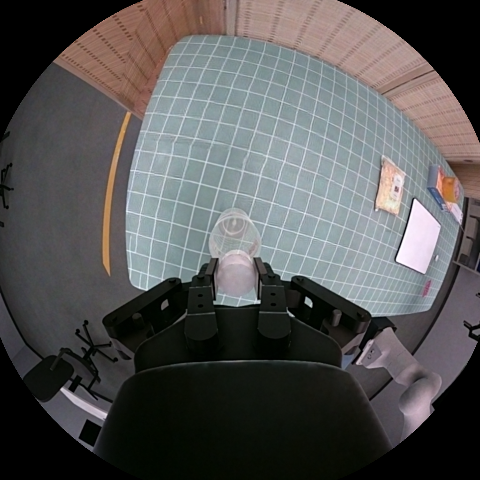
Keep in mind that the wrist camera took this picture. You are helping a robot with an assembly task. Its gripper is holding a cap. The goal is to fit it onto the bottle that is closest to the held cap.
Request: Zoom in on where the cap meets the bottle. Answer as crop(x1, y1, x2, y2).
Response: crop(190, 210, 290, 310)
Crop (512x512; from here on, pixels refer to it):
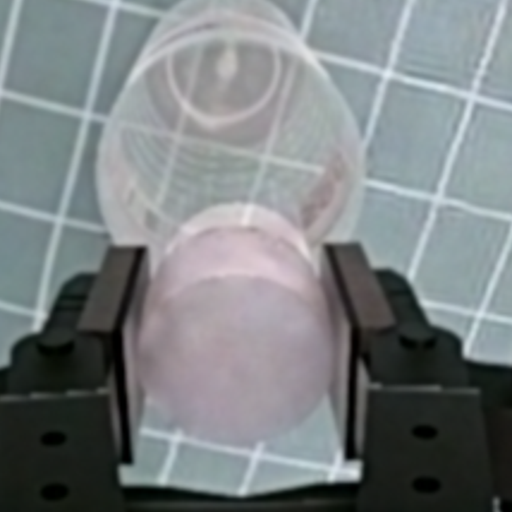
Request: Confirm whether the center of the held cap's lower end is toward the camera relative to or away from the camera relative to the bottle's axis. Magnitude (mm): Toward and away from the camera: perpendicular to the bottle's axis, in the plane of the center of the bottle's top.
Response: Away, 4.9 mm
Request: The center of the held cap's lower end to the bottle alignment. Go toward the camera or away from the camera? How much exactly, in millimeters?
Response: Toward, 4.9 mm
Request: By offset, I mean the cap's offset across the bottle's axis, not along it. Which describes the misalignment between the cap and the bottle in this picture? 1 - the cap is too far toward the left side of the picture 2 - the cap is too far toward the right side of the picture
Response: 1
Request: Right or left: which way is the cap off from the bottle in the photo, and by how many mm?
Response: Left, 0.8 mm
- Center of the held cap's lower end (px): (235, 307)
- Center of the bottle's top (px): (237, 273)
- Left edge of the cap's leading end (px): (147, 312)
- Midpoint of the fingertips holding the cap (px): (235, 310)
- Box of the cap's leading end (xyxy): [147, 224, 323, 384]
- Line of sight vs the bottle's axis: 23°
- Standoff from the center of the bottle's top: 3.7 mm
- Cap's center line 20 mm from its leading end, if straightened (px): (238, 362)
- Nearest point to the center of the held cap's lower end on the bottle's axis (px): (238, 281)
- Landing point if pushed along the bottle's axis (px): (234, 299)
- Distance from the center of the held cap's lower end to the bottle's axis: 5.0 mm
